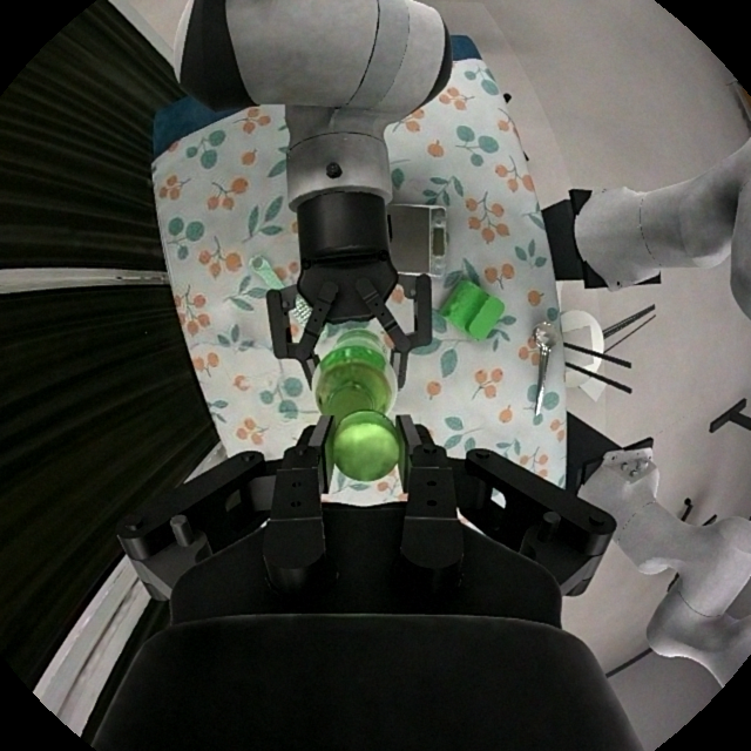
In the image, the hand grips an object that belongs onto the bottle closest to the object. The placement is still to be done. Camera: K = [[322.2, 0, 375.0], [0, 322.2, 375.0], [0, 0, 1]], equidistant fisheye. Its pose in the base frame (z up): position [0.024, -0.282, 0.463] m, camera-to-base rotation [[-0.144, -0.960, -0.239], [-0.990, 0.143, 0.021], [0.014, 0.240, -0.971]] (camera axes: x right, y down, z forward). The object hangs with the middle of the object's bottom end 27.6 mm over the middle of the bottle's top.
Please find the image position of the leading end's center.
(365, 438)

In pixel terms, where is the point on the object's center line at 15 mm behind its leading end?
(365, 452)

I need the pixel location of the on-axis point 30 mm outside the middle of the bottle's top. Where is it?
(346, 439)

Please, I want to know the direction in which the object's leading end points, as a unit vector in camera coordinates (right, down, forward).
[-0.03, -0.24, 0.97]

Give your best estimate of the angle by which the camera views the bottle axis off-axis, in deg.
22°

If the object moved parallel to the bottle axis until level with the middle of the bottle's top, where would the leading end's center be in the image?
(366, 417)

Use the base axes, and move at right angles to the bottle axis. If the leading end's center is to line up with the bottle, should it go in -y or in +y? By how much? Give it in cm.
+y, 0.9 cm

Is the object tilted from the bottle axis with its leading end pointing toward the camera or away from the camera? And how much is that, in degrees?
0°

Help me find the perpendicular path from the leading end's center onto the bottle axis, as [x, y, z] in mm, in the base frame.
[1.7, 9.1, 0.0]

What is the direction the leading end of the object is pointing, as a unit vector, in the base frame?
[0.00, 0.01, -1.00]

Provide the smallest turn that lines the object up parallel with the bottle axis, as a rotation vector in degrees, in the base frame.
[-1, 0, 0]
